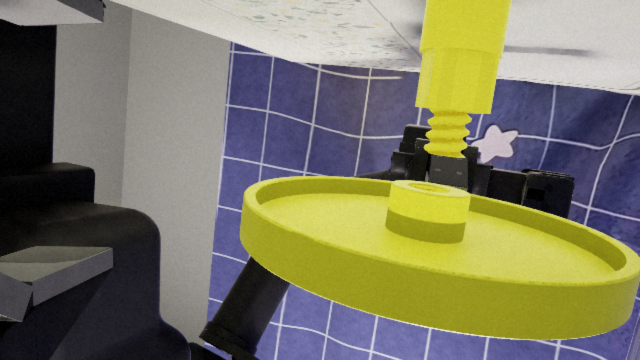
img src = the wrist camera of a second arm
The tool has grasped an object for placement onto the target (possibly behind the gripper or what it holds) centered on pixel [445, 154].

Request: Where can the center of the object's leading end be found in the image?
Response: (430, 187)

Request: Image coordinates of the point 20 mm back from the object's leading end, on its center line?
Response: (424, 224)

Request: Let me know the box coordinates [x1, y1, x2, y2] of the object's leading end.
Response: [391, 180, 471, 196]

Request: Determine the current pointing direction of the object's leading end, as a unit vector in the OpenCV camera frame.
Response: [0.13, -0.98, -0.16]

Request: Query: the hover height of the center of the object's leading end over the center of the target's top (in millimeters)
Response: 18

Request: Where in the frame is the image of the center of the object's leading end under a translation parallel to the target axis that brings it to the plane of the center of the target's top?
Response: (435, 154)

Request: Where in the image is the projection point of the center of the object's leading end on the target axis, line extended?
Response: (440, 187)

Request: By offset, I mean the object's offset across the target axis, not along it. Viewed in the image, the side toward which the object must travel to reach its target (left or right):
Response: Right

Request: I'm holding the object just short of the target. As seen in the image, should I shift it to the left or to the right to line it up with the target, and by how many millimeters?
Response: To the right, 5 mm
